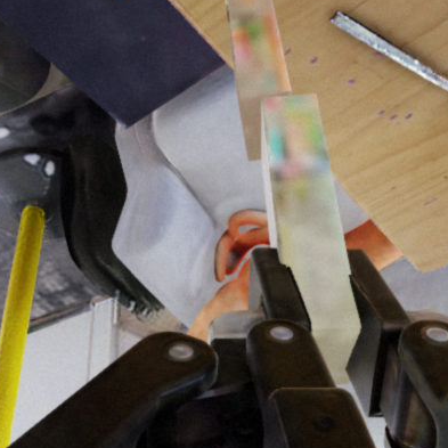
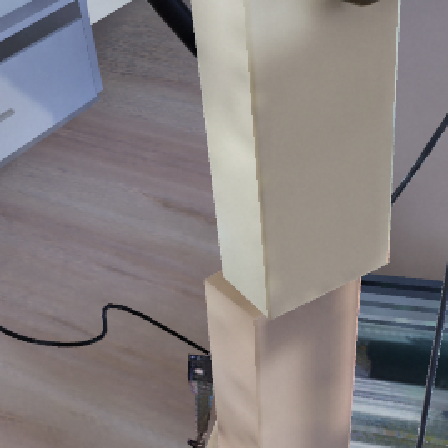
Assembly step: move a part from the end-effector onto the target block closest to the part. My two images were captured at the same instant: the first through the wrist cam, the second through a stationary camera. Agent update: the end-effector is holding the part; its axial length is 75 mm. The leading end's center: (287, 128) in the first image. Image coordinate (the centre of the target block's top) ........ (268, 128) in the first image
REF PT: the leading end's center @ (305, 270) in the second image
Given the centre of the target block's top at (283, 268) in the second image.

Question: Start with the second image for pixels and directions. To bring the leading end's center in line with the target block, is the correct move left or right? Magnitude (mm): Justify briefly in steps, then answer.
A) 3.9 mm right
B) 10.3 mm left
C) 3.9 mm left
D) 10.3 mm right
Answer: Leading end at (305, 270), target block at (283, 268)
Gap along the axis ≈ 2.1 mm
Pushed straight on, it lands at (305, 280)
Its miss has a component of 22.0 px right
Scale that way ≈ 5.7 px/mm
Offset = 22.0 / 5.7 = 3.9 mm
Answer: C
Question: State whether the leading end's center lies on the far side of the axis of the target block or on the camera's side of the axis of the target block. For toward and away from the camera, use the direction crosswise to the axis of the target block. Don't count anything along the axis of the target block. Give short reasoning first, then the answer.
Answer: The second image: leading end at (305, 270), target block at (283, 268)
The first image: leading end at (287, 128), target block at (268, 128)
Let g be the gap along the axis, d the offset away from the second image's camera, and s the offset to the right in the second image
s ≈ 3.9 mm
In the second image it looks -0.6 mm out along the axis: 0.79 g + 0.62 d - 0.01 s = -0.6
In the first image it looks 1.0 mm out along the axis: 0.66 g - 0.5 d - 0.56 s = 1.0
Solving: g = 2.1 mm, d = -3.6 mm
Answer: Camera's side
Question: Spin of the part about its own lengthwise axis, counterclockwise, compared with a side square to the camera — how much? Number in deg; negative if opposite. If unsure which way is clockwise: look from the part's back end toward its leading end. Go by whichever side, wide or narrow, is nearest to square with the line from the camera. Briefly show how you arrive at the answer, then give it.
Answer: Across its leading end, its midline runs from (245, 298) to (362, 244)
Square to the camera, that would run from (233, 273) to (378, 268)
So it's rolled about 35° counterclockwise
Answer: 35
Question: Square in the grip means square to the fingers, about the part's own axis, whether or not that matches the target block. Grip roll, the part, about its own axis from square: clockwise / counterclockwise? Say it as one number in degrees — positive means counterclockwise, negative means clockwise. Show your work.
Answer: Across its leading end, its midline runs from (245, 298) to (362, 244)
Square in the fingers, that would run from (240, 294) to (367, 248)
So it's rolled about 7° counterclockwise
Answer: 7
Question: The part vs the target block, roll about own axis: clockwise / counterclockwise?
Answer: Clockwise
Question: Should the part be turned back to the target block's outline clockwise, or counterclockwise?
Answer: counterclockwise
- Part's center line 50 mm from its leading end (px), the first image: (308, 266)
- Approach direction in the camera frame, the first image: [0.01, -0.75, 0.66]
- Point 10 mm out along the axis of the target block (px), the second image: (282, 221)
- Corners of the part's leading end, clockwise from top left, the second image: (221, 277), (336, 225), (390, 264), (270, 322)
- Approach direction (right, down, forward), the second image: [0.08, 0.75, 0.66]
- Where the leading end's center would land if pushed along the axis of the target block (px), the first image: (286, 123)
